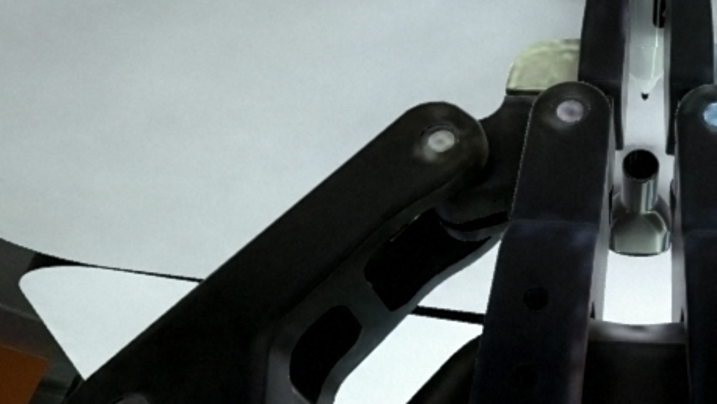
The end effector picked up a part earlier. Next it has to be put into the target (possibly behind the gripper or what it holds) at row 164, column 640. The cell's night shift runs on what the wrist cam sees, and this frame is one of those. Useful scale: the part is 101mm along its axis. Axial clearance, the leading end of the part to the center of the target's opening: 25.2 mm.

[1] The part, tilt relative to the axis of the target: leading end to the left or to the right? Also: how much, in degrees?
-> right, 1°

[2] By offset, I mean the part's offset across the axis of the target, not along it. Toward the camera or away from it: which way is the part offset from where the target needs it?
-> Away

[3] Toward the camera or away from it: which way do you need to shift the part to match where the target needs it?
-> Toward
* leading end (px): (644, 101)
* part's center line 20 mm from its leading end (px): (646, 47)
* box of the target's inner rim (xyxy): [624, 150, 657, 178]
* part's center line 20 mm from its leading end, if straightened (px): (647, 46)
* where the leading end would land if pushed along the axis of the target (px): (642, 158)
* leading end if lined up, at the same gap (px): (643, 107)
